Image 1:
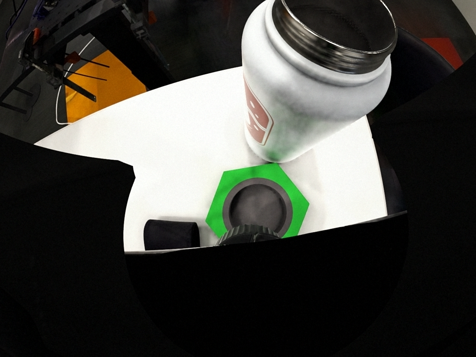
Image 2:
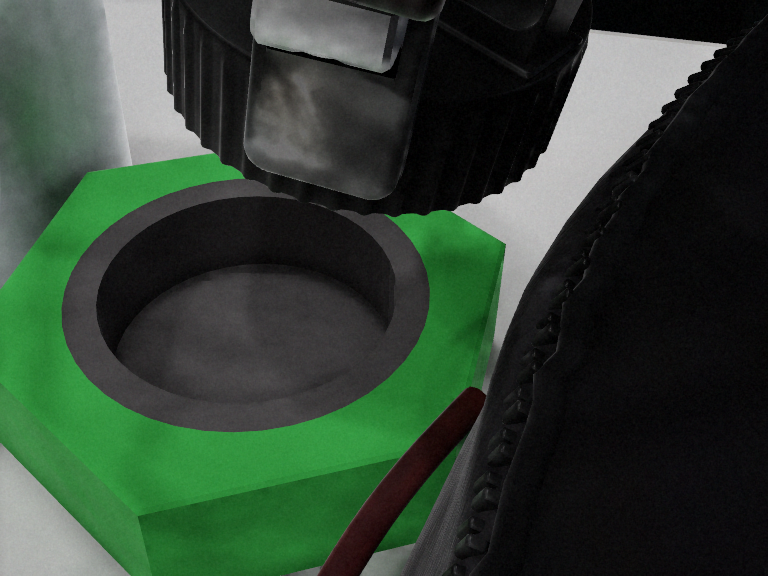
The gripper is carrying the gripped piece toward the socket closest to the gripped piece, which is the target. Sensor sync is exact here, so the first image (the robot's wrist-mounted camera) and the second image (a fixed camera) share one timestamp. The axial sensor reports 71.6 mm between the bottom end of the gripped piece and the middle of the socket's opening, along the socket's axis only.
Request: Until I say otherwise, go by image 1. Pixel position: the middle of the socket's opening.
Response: [257, 213]
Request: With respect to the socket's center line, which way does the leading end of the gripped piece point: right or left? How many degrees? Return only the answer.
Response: right, 1°
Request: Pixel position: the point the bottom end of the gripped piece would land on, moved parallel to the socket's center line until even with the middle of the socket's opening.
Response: [249, 240]
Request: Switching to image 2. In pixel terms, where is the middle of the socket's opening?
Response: [248, 289]
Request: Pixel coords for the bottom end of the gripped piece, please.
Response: [363, 80]
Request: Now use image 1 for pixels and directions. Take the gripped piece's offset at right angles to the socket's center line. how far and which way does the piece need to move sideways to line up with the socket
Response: 9 mm right
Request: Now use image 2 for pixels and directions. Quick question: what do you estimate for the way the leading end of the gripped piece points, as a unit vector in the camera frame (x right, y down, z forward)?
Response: [-0.16, 0.66, 0.74]
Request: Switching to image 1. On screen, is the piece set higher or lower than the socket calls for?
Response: lower
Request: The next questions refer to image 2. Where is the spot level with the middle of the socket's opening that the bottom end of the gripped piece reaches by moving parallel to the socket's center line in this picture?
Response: [362, 359]
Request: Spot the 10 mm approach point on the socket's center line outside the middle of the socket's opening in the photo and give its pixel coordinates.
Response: [245, 257]
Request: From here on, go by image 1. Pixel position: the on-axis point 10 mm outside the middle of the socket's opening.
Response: [258, 214]
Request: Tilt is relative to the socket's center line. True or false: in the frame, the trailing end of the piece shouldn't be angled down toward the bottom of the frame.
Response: True
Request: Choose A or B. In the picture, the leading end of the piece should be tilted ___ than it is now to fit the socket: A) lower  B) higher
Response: A
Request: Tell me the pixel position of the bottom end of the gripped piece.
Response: [250, 259]
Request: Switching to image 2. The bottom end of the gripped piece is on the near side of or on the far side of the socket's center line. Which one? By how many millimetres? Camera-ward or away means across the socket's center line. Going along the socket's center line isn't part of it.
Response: near side, 24 mm
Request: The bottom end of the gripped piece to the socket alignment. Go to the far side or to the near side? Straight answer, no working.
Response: far side
